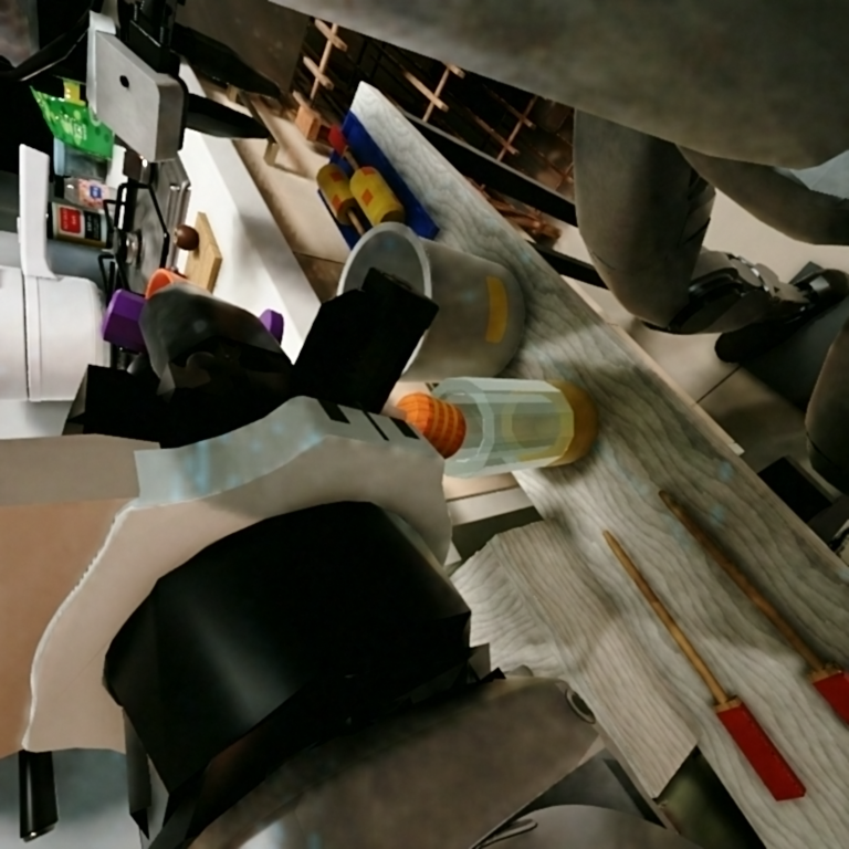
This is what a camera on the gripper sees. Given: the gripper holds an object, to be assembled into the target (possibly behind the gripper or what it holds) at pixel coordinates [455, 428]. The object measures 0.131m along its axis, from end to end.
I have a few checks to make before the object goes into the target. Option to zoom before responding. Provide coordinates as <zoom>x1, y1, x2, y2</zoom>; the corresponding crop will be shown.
<zoom>370, 330, 550, 510</zoom>
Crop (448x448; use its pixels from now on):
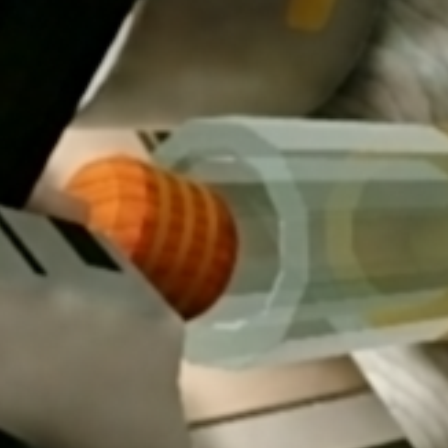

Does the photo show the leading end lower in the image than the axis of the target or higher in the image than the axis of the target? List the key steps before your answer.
Leading end at (199, 262), target at (210, 243)
Gap along the axis ≈ 6.4 mm
Pushed straight in, it lands at (224, 260)
Its miss has a component of 17.4 px down in the image
Scale that way ≈ 5.48 px/mm
Offset = 17.4 / 5.48 = 3.2 mm
=> Lower

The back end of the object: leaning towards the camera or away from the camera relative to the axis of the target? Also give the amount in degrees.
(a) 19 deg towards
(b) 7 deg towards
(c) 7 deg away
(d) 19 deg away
c

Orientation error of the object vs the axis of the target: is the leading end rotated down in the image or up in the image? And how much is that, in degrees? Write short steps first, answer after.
Leading end at (199, 262)
30 mm back along its center line: (59, 212)
If it were straight, that would be at (67, 271)
The difference has a component of 60.7 px up in the image
At about 6.17 px/mm, that's 60.7 / 6.17 = 9.8 mm
Its back end leans asin(9.8 / 30) = 19° that way, so its leading end points down in the image
=> Down, 19 deg

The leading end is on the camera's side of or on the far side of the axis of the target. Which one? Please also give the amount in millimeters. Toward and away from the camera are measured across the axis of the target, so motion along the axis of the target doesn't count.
Camera's side, 3.2 mm

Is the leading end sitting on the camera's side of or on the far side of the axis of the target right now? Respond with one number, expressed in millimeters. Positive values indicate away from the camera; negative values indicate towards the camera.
-3.2

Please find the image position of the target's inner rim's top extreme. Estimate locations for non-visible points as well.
(204, 148)

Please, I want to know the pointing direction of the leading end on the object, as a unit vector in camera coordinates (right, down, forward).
[0.80, 0.29, 0.53]
